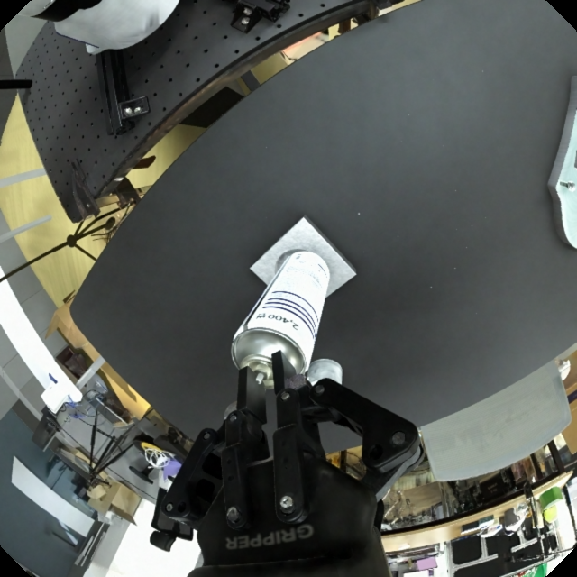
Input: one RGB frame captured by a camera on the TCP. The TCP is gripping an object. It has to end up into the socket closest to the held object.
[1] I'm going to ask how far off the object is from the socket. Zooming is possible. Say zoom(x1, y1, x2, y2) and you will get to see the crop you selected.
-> zoom(230, 240, 420, 430)
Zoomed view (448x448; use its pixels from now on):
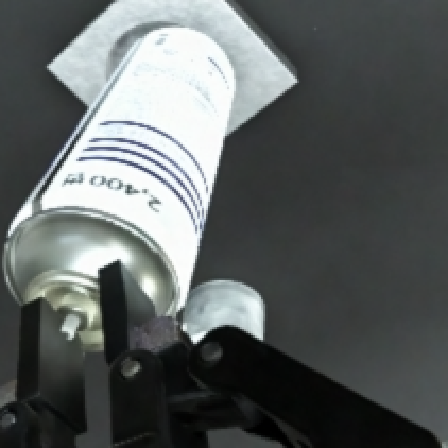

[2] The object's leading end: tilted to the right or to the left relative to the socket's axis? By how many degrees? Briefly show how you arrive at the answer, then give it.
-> Leading end at (179, 78)
50 mm back along its center line: (161, 119)
If it were straight, that would be at (167, 121)
The difference has a component of 6.8 px to the left
At about 2.15 px/mm, that's 6.8 / 2.15 = 3.2 mm
Its rear end leans asin(3.2 / 50) = 4° that way, so its leading end points to the right
Final answer: Right, 4°

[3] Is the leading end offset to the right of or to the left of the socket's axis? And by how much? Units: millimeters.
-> Right, 9.2 mm

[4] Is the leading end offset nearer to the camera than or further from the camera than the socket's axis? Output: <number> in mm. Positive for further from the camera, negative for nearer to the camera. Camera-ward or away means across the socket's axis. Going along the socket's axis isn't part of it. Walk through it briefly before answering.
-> Leading end at (179, 78), socket at (161, 76)
Gap along the axis ≈ 11.4 mm
Pushed straight in, it lands at (181, 69)
Its miss has a component of 11.9 px nearer to the camera
Scale that way ≈ 1.64 px/mm
Offset = 11.9 / 1.64 = 7.3 mm
Final answer: -7.3

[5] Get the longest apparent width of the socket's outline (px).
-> 116 px

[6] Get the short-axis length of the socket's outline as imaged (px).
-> 104 px

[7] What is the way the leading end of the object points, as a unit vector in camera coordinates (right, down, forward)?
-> [0.22, -0.43, 0.87]
